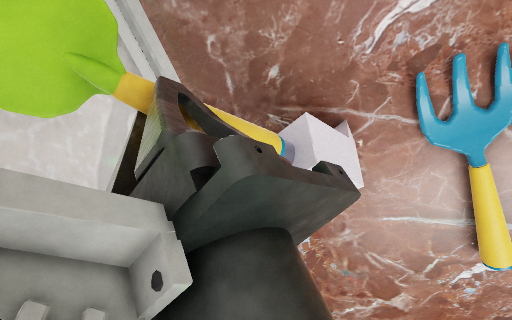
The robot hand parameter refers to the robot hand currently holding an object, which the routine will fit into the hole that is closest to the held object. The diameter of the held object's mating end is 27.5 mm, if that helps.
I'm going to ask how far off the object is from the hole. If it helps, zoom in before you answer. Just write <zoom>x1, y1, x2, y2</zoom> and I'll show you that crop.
<zoom>170, 90, 350, 270</zoom>
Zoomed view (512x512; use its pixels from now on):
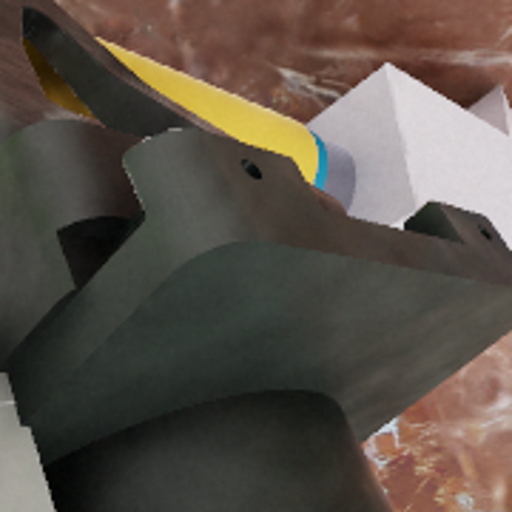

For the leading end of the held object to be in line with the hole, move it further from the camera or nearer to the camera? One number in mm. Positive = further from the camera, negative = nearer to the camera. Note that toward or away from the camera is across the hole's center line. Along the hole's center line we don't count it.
+4

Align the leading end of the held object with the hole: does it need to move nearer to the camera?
no
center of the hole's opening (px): [313, 195]
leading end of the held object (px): [291, 183]
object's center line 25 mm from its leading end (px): [209, 146]
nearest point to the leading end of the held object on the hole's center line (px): [281, 181]
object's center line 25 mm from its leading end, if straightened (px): [208, 146]
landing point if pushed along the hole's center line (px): [323, 197]
